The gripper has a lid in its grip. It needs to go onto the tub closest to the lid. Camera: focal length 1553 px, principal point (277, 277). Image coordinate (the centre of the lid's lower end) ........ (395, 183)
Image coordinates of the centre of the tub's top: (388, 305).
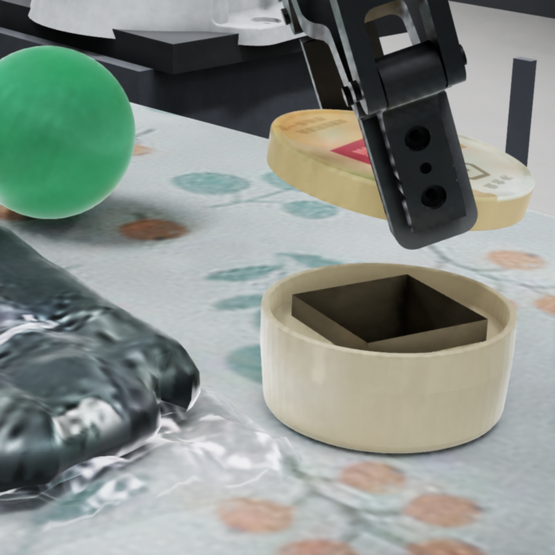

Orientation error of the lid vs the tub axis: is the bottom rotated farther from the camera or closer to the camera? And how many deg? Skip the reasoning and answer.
closer, 1°

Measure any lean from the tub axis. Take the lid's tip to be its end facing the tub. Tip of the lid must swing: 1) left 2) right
2

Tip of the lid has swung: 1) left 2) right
1

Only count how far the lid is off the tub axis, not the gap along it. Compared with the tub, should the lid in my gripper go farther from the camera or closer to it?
It should go closer to the camera.
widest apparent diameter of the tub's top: 252 px
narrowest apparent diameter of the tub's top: 91 px
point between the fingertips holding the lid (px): (402, 190)
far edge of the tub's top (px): (391, 262)
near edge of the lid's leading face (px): (393, 222)
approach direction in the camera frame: [-0.03, 0.94, 0.35]
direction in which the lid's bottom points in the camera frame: [-0.19, 0.92, 0.34]
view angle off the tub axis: 69°
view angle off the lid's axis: 74°
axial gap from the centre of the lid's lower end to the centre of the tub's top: 24.6 mm
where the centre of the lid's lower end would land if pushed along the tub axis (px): (390, 265)
